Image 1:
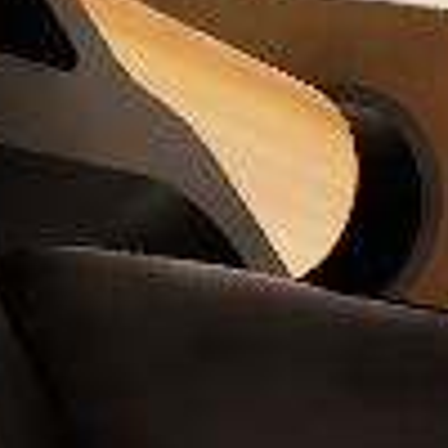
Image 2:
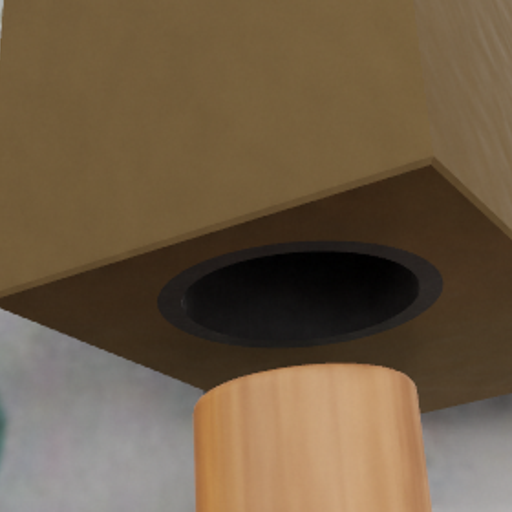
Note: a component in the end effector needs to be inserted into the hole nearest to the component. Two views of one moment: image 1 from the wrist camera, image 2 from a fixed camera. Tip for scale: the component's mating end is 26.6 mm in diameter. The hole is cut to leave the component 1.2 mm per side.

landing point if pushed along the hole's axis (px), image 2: x=299, y=300
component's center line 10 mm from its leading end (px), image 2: x=312, y=480
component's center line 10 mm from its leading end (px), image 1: x=225, y=164
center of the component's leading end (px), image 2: x=305, y=394
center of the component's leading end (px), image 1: x=274, y=184
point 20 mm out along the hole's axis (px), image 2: x=312, y=464
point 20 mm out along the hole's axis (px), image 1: x=235, y=171
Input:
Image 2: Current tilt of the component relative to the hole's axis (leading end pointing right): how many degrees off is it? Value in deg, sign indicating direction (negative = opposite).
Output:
-1
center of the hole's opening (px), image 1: x=323, y=207
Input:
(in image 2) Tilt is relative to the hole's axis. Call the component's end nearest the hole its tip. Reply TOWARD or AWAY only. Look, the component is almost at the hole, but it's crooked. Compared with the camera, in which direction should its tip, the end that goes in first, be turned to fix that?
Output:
AWAY
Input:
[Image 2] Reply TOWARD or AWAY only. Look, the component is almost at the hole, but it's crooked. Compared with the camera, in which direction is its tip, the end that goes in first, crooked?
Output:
TOWARD
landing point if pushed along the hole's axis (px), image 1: x=324, y=204
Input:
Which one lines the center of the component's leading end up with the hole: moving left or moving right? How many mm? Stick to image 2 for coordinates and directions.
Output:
right, 0.3 mm
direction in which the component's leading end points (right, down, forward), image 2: [-0.11, -0.88, 0.46]
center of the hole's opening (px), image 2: x=302, y=299
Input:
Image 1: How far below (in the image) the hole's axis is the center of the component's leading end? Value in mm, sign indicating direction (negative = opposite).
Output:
-0.4
